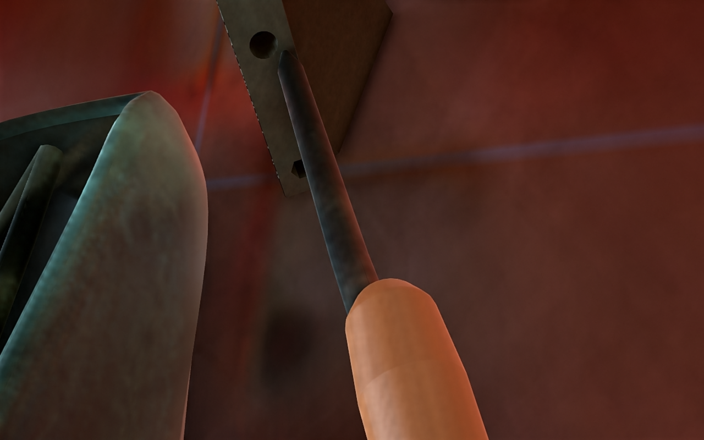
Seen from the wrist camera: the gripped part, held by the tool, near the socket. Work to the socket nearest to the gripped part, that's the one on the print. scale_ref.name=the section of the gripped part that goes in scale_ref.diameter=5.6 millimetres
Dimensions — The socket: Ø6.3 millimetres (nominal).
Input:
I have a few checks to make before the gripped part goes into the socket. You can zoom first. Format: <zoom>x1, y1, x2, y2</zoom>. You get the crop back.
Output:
<zoom>220, 0, 350, 130</zoom>
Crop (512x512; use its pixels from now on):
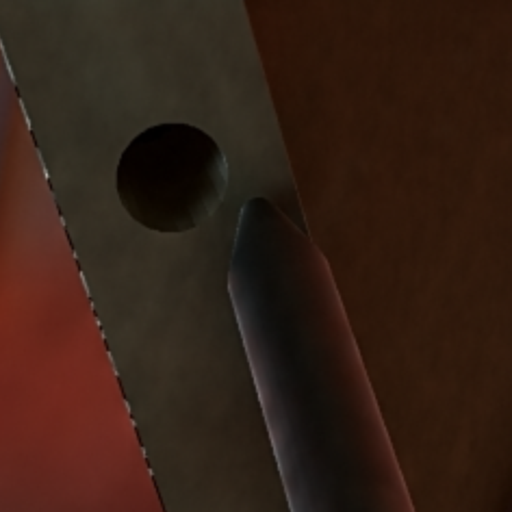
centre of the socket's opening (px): (172, 178)
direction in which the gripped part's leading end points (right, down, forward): [-0.21, -0.66, 0.73]
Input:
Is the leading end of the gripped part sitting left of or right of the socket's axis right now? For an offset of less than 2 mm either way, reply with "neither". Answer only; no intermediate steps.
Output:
right
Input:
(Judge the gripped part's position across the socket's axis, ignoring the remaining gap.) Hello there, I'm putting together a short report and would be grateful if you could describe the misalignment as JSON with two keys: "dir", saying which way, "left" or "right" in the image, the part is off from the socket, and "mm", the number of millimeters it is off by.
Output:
{"dir": "right", "mm": 4}
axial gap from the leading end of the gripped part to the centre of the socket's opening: 1 mm
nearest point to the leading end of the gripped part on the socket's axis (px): (175, 184)
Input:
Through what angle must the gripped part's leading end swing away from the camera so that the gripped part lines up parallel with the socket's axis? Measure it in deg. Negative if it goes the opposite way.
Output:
4.0
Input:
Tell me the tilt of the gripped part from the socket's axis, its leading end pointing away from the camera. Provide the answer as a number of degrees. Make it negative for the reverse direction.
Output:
-4.0
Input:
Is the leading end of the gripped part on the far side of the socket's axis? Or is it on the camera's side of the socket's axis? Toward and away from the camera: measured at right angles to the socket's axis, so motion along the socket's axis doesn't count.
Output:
far side
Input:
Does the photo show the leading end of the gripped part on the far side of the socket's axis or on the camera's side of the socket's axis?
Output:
far side
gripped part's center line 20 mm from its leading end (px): (310, 395)
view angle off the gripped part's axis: 27.4°
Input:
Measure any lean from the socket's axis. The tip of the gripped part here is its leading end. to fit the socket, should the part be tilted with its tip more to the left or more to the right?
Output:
left
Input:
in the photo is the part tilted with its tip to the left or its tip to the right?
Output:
right
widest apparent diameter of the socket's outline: 114 px
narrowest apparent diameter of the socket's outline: 108 px
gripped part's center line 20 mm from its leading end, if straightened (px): (330, 359)
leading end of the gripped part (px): (258, 213)
